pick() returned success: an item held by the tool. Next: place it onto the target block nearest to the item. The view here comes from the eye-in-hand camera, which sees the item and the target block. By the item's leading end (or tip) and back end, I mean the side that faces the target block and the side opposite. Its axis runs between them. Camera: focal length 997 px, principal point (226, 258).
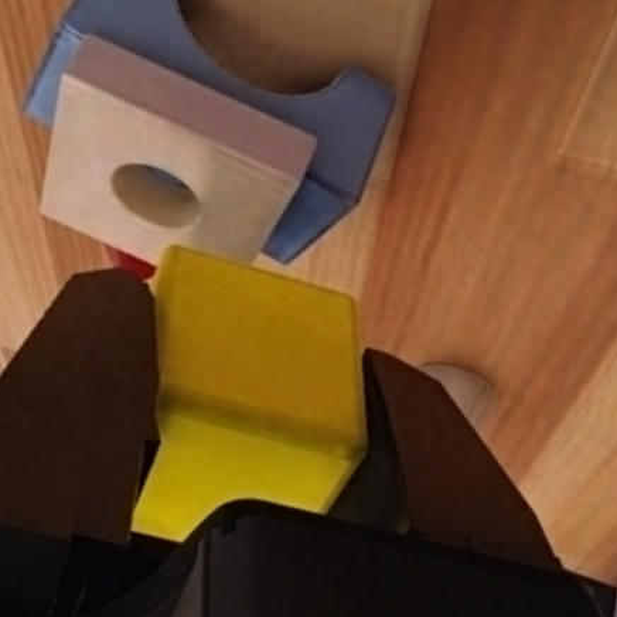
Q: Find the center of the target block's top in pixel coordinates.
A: (155, 200)
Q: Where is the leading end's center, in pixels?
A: (199, 401)
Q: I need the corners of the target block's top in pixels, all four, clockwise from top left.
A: (59, 70), (301, 182), (233, 304), (36, 213)
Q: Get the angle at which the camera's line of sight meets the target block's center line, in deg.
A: 57 deg
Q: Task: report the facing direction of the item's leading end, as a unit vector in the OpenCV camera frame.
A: [0.05, -0.63, 0.77]
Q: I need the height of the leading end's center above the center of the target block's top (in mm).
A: 34 mm
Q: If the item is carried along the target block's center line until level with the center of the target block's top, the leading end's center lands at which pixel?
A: (269, 235)
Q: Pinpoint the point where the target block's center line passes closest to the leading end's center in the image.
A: (74, 358)
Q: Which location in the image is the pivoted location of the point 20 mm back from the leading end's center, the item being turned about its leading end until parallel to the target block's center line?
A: (151, 518)
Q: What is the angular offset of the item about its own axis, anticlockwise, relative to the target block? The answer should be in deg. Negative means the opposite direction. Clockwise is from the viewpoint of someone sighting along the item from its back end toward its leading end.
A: 0
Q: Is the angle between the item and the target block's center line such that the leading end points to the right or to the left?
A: left
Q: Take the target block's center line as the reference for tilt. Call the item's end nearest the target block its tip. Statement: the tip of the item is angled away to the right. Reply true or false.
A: false
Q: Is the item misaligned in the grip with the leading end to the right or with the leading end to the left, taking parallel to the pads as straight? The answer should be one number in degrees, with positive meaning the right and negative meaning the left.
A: 0
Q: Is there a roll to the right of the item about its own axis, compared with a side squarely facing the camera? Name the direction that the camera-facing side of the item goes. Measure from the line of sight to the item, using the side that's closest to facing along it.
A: yes
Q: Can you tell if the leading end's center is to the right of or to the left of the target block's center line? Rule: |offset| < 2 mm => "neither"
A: right
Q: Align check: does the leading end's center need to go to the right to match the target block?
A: no
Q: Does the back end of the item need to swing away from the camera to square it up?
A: Yes
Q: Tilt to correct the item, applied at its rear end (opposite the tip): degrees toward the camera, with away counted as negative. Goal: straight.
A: -20°
